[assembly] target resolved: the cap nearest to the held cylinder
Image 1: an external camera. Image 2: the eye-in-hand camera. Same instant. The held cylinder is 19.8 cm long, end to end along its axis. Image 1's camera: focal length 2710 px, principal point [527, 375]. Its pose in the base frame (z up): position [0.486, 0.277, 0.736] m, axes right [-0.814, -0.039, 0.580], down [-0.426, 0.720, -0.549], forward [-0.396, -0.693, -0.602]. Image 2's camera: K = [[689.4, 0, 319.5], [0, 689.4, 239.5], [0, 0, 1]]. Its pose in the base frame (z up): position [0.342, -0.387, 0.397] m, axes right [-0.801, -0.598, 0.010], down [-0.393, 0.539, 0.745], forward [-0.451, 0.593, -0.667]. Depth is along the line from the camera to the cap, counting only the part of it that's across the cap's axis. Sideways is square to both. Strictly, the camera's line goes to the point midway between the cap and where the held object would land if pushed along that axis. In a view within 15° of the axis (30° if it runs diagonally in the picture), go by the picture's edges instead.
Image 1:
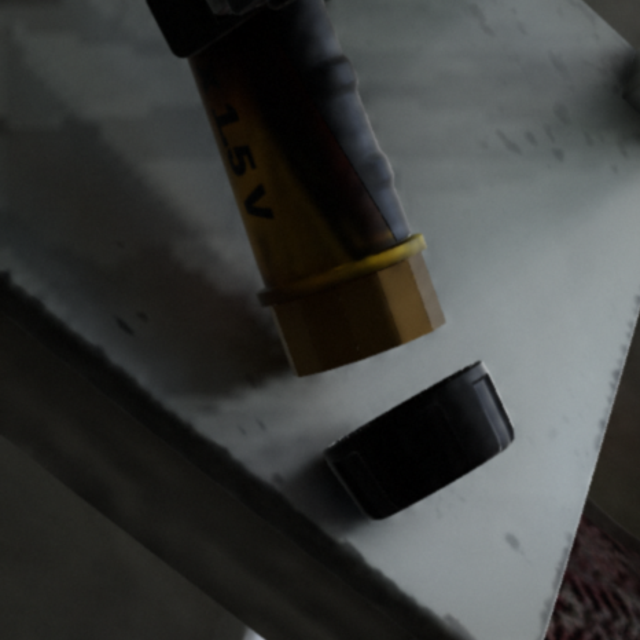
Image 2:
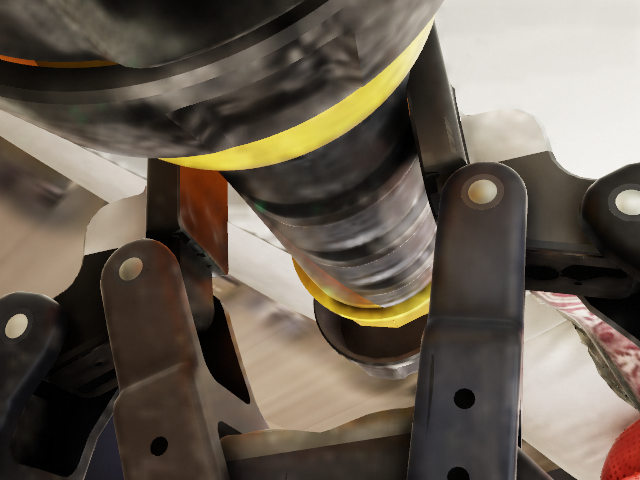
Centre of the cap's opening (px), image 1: [401, 405]
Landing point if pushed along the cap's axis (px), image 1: [401, 404]
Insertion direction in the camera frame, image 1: [0.50, 0.87, 0.03]
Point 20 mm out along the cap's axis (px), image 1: [365, 343]
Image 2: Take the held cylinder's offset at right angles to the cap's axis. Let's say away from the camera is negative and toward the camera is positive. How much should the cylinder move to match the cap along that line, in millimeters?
+2.1 mm
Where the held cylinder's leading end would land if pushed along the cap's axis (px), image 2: [395, 282]
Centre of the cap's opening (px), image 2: [384, 293]
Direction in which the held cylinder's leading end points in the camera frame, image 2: [0.23, 0.30, 0.93]
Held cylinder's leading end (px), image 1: [369, 349]
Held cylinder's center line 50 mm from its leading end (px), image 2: [357, 207]
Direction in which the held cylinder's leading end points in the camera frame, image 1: [0.33, 0.93, 0.12]
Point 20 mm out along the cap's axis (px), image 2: [371, 268]
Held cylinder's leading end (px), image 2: [384, 259]
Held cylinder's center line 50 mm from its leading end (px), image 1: [309, 182]
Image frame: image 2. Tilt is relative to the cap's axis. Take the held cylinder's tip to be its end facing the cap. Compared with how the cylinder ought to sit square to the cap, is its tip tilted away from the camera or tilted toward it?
Away from the camera
